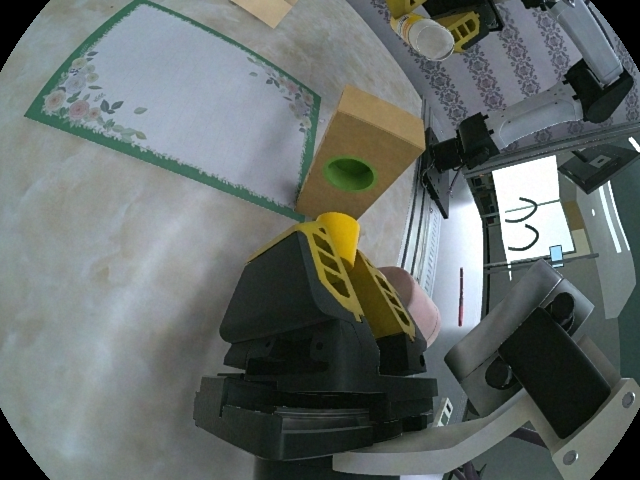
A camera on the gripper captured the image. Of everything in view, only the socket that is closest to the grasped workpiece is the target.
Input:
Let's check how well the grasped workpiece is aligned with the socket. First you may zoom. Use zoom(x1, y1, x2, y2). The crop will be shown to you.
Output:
zoom(270, 130, 400, 260)
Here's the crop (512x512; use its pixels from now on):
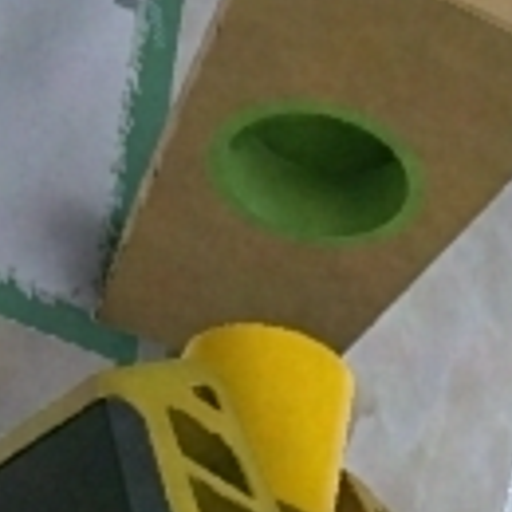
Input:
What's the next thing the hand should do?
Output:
Tilt the grasped workpiece's back end 4° away from the camera, pivoting on its leading end. Shift the grasped workpiece 0.27 cm towards the camera. Then guide it straight in.
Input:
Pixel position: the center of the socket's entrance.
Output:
x=314, y=178
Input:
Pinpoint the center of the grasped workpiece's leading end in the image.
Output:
x=267, y=375
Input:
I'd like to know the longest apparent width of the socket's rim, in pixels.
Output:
188
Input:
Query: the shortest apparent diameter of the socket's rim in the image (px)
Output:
120
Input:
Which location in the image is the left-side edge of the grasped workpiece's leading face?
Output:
x=182, y=357
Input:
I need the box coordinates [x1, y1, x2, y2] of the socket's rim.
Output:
[222, 112, 408, 236]
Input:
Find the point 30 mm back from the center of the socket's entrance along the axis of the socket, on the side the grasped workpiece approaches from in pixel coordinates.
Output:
x=281, y=333
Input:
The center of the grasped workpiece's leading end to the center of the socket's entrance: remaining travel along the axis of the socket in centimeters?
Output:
3.57 cm
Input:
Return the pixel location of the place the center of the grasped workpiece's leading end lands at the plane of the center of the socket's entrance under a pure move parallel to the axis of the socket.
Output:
x=308, y=188
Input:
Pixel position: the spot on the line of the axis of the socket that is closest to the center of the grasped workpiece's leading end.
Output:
x=274, y=367
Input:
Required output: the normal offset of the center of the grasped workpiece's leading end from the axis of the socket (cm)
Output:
0.28
